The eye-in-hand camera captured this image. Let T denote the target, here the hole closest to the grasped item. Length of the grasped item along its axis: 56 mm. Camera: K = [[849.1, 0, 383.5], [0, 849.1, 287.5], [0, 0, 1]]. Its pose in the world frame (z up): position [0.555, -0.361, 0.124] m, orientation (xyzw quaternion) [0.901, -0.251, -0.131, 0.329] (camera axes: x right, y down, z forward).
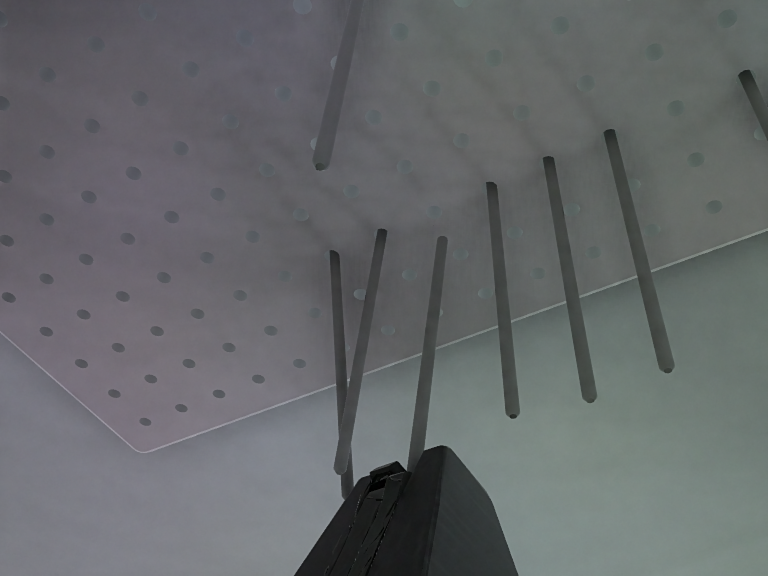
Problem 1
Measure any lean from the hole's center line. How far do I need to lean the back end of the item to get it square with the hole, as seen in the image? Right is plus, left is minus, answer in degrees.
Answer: 2.9°
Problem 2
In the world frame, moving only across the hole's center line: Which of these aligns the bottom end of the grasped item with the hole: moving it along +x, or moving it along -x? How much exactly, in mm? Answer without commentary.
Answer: -x, 1.3 mm
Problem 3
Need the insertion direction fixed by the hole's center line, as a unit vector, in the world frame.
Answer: [0.00, 0.00, -1.00]
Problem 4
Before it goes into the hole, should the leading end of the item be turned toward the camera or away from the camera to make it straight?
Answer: toward
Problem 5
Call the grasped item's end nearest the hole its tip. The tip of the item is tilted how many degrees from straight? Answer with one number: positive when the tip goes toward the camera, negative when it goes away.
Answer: -4.1°
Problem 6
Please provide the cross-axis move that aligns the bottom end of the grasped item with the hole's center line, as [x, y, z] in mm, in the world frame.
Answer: [-1.3, 0.8, 0.0]
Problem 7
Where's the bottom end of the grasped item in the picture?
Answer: [442, 238]
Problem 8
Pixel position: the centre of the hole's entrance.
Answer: [434, 212]
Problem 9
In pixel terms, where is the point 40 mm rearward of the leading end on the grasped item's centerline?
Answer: [419, 425]
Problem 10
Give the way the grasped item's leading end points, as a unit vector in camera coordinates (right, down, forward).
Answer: [0.12, -0.60, 0.79]
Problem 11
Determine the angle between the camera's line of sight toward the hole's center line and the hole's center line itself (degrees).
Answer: 36.2 degrees
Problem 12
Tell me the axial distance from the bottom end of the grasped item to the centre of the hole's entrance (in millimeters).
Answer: 6.8 mm
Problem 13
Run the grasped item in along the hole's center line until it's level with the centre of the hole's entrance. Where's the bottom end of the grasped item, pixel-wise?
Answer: [443, 212]
